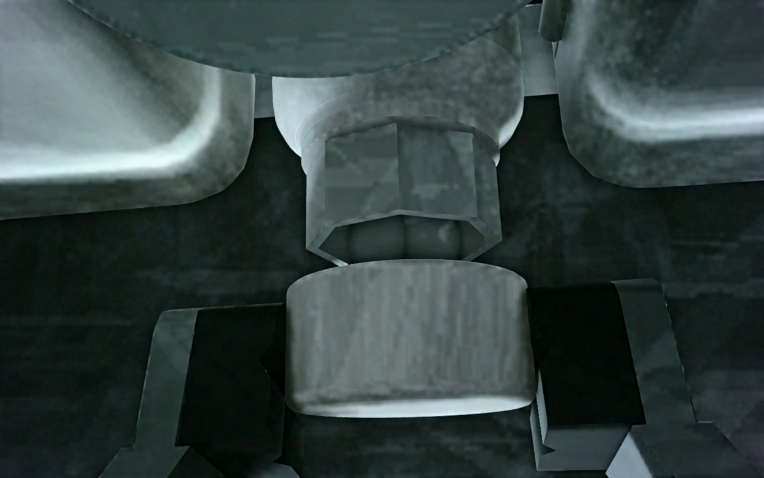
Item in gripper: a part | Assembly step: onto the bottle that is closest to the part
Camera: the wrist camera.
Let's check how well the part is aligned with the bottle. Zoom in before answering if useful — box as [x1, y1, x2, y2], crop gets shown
[240, 130, 560, 450]
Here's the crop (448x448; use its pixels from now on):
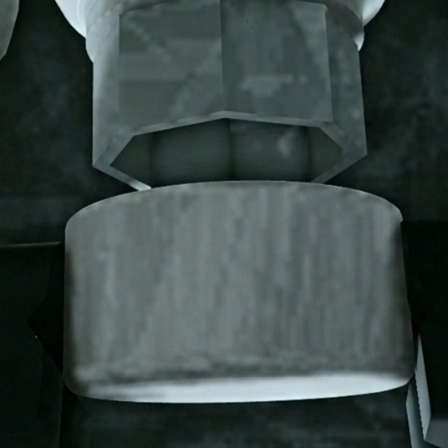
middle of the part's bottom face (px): (233, 225)
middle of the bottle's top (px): (228, 160)
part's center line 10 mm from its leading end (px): (237, 339)
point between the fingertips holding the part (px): (233, 246)
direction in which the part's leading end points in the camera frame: [-0.02, -0.95, 0.30]
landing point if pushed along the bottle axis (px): (230, 166)
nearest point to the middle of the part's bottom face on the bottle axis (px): (230, 220)
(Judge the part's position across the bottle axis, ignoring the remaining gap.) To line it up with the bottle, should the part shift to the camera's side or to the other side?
the camera's side
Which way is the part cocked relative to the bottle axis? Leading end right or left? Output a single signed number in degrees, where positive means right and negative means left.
0.1
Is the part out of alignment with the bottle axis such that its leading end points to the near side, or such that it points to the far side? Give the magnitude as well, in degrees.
1.1° to the near side
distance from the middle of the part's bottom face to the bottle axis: 2 mm
